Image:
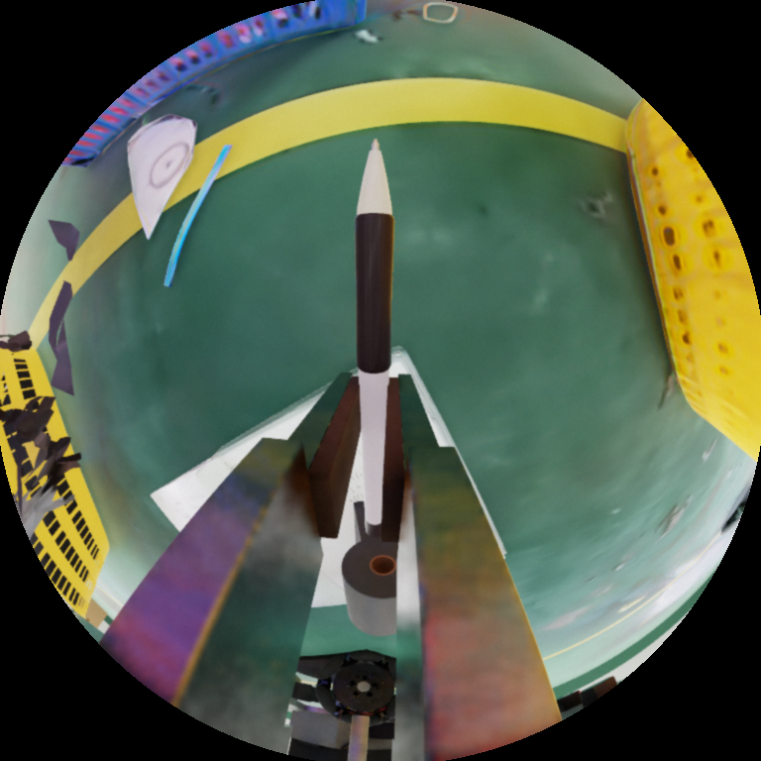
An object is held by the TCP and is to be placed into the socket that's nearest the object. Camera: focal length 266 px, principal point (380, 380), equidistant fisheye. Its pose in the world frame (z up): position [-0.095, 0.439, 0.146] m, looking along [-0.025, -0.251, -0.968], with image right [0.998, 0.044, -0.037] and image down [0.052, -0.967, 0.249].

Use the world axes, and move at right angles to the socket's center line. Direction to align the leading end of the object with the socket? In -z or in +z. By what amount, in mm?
-z, 0.5 mm
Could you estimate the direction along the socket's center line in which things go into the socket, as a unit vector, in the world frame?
[0.03, -1.00, 0.00]
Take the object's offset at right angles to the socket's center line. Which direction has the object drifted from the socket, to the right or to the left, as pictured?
It has drifted to the left.
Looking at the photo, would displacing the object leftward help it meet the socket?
No
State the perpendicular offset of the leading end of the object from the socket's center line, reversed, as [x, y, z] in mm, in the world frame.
[4.3, 0.1, -0.5]
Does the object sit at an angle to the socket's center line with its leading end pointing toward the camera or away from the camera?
Away
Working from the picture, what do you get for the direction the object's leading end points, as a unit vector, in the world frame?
[0.03, -0.97, -0.22]
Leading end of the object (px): (374, 530)
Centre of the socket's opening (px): (383, 565)
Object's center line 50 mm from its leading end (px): (374, 452)
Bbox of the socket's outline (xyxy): [371, 556, 394, 573]
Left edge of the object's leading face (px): (365, 530)
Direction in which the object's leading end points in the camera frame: [-0.01, 0.89, 0.46]
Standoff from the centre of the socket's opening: 27.9 mm
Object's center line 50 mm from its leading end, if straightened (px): (376, 434)
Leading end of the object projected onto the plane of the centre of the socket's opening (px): (374, 565)
